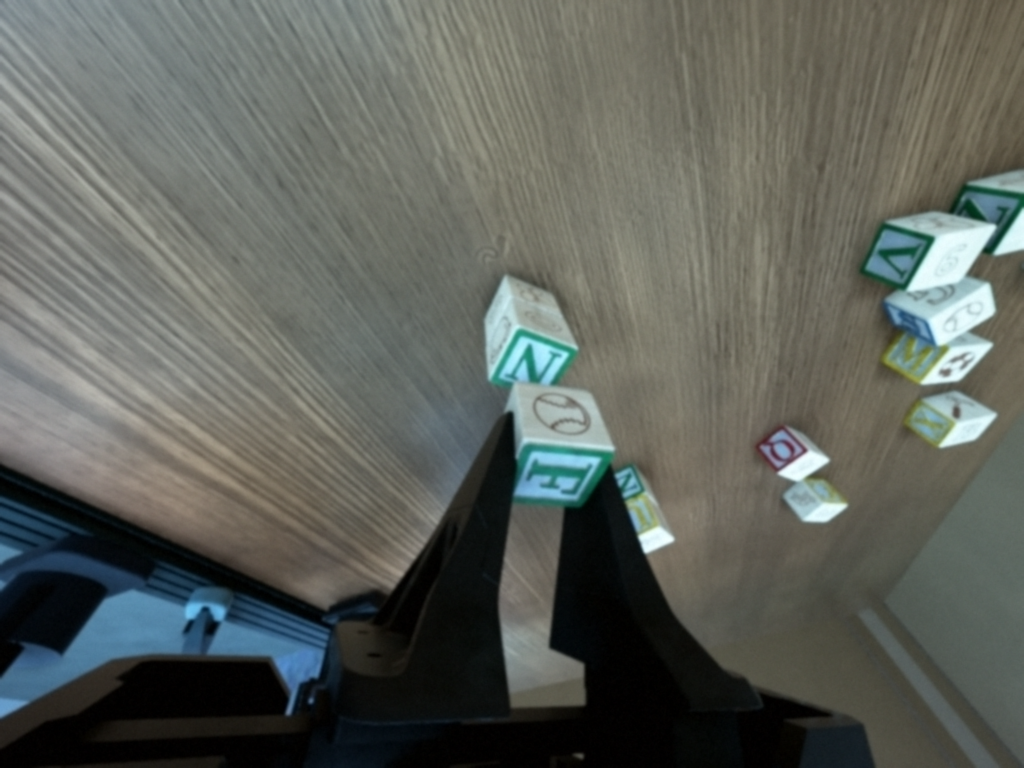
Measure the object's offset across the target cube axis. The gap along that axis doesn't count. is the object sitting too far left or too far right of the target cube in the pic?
too far left

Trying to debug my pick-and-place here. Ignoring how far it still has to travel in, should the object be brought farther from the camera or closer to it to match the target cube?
Closer

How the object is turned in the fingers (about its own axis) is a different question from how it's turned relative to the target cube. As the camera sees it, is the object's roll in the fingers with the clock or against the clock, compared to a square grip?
against the clock

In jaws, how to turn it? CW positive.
+12°

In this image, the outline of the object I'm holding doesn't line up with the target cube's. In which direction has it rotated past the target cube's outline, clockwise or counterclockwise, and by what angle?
Counterclockwise, 11°.

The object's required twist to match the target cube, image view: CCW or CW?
CW

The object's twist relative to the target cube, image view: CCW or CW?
CCW
